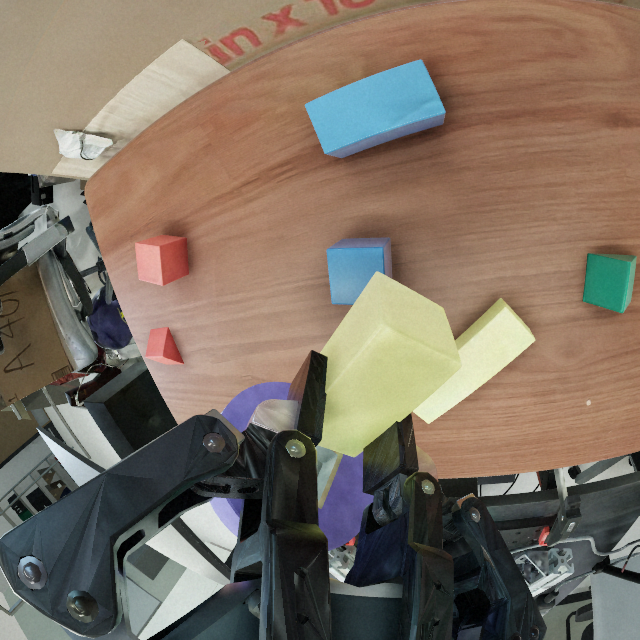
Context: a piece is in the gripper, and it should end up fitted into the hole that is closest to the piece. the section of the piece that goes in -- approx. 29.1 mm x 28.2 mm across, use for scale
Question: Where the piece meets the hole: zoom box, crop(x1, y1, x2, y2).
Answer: crop(170, 250, 470, 550)
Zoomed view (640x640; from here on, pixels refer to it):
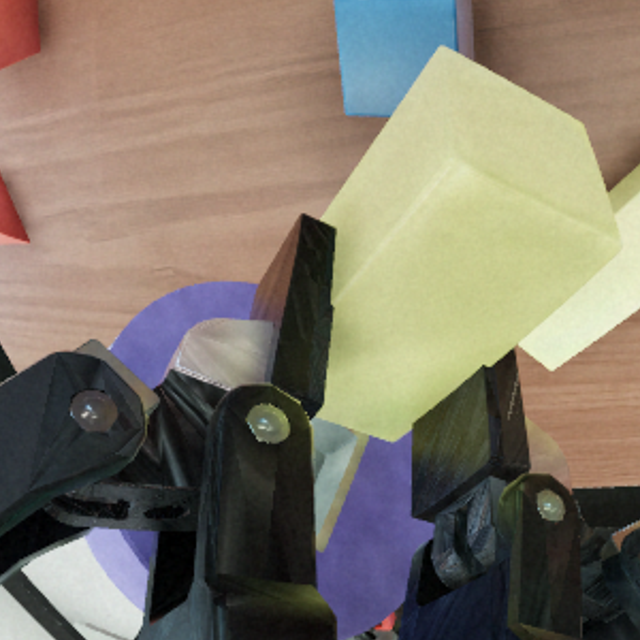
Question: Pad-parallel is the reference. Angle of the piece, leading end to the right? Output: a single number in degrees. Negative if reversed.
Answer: -1
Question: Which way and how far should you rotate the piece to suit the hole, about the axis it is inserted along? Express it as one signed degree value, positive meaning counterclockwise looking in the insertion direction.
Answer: -16°
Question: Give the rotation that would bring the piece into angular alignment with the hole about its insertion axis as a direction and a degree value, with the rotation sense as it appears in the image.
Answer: clockwise 16 deg
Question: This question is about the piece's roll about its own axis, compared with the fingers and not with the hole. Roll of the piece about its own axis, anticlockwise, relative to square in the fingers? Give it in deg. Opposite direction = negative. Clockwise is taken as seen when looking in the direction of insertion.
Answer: 1
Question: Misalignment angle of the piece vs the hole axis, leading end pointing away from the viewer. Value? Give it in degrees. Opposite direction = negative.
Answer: 6
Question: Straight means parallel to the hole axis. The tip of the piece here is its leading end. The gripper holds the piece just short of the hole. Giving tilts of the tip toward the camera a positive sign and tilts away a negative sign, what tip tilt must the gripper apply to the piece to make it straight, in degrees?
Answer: +6°
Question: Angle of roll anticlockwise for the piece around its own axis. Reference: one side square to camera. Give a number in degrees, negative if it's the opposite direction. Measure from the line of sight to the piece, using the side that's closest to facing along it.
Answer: 29
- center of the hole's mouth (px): (288, 448)
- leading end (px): (334, 358)
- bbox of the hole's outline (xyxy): [205, 364, 358, 537]
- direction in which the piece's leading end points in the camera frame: [-0.44, 0.69, 0.58]
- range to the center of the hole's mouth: 14.9 cm
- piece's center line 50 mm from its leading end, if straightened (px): (524, 200)
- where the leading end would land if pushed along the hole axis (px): (262, 413)
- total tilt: 8 degrees
